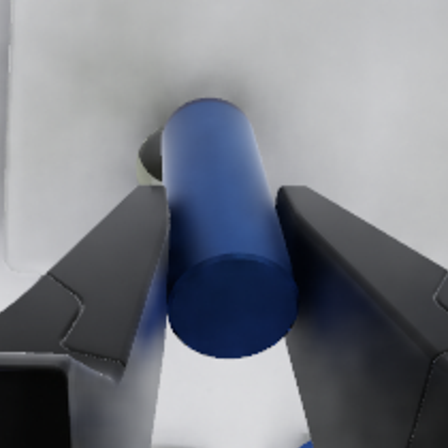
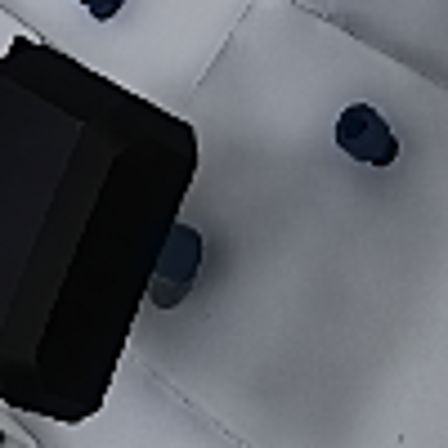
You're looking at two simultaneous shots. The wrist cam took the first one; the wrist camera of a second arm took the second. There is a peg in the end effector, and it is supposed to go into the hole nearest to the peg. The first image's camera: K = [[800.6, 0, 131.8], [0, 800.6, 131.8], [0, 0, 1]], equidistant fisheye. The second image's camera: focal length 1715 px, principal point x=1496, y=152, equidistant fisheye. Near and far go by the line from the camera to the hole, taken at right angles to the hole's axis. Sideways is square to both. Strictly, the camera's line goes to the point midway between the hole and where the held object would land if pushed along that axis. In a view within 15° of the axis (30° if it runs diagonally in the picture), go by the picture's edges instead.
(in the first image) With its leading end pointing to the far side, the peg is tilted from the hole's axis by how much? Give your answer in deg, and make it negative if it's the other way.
-8
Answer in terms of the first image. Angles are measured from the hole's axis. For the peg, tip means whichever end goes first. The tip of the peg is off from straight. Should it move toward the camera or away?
away
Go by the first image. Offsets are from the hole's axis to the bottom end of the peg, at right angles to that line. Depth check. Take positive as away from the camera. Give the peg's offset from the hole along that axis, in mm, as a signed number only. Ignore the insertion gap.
-5.7
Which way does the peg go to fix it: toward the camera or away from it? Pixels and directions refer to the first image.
Away from the camera, 5.7 mm.
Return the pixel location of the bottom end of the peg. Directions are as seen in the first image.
x=207, y=139
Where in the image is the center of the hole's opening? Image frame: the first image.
x=182, y=167
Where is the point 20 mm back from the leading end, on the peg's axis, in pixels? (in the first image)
x=216, y=195
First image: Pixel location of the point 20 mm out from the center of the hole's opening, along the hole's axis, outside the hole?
x=187, y=208
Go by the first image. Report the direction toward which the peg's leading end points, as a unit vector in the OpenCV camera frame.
[0.02, -0.41, 0.91]
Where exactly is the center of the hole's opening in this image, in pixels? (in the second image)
x=171, y=278
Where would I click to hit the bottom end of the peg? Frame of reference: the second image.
x=182, y=255
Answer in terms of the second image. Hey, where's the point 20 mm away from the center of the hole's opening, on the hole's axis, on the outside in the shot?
x=127, y=249
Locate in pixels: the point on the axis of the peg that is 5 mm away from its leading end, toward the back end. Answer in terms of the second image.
x=170, y=250
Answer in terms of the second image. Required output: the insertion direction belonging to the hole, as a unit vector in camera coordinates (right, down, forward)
[-0.05, 0.42, 0.91]
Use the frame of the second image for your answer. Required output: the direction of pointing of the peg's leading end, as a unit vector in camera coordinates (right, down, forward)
[-0.01, 0.29, 0.96]
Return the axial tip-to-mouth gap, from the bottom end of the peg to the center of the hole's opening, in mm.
4.2
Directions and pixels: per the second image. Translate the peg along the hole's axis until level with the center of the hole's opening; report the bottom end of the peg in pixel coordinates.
x=191, y=261
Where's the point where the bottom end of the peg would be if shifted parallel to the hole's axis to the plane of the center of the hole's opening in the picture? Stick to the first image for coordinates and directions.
x=206, y=132
